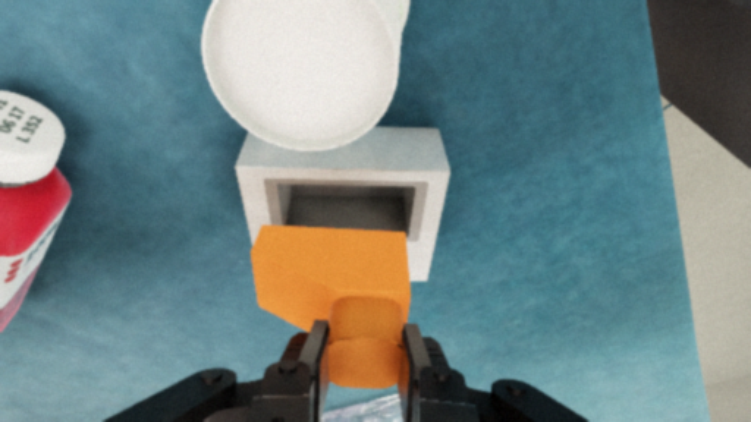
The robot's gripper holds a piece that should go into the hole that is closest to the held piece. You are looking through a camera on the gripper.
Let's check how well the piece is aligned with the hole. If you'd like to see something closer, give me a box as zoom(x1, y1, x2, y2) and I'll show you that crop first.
zoom(200, 100, 470, 370)
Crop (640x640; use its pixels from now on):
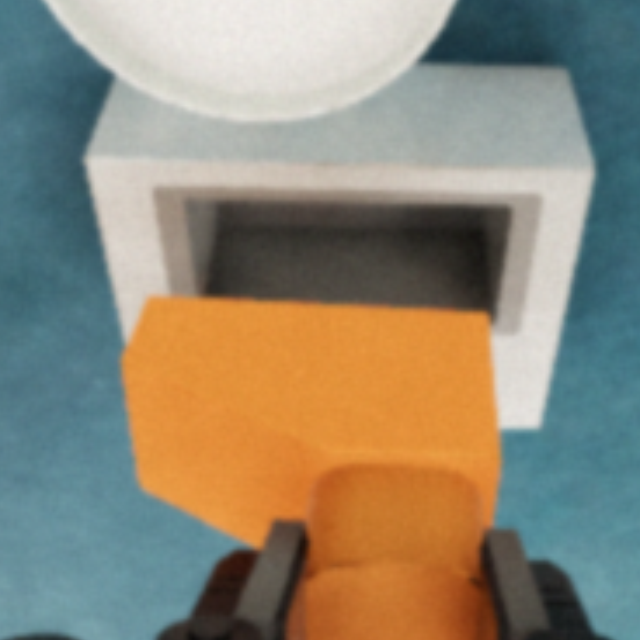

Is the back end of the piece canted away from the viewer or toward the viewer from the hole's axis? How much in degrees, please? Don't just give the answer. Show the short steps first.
If it were straight, the piece would be seen about 48° from end-on
It's seen about 41° from end-on
Its back end leans 48 - 41 = 7° toward the viewer, so its leading end points away from the viewer
Answer: Toward, 7°

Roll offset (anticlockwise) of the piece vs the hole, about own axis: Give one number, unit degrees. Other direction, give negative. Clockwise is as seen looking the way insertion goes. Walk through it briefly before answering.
Across its leading end, its midline runs from [154, 360] to [481, 377]
Matched to the hole, that would run from [154, 361] to [481, 376]
So it's rolled about 0°
Answer: 0

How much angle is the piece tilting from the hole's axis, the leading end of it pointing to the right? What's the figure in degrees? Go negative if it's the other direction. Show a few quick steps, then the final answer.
Leading end at [318, 368]
30 mm back along its center line: [301, 483]
If it were straight, that would be at [310, 499]
The difference has a component of 9.3 px to the left
At about 5.9 px/mm, that's 9.3 / 5.9 = 1.6 mm
Its back end leans asin(1.6 / 30) = 3° that way, so its leading end points to the right
Answer: 3

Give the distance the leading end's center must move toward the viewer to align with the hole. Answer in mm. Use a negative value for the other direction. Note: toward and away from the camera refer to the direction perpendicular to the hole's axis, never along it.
2.3

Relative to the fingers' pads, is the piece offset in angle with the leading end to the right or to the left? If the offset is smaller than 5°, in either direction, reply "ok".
ok

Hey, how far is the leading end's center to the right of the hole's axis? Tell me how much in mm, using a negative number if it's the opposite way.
-5.3

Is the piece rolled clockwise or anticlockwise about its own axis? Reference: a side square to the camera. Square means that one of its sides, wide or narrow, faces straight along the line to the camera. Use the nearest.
Anticlockwise
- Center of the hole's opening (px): [349, 266]
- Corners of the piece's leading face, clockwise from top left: [145, 294], [489, 311], [474, 436], [161, 421]
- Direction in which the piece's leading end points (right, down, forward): [0.01, -0.56, 0.83]
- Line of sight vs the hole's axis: 42°
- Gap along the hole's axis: 27.9 mm
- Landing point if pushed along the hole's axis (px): [324, 273]
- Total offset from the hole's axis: 5.8 mm
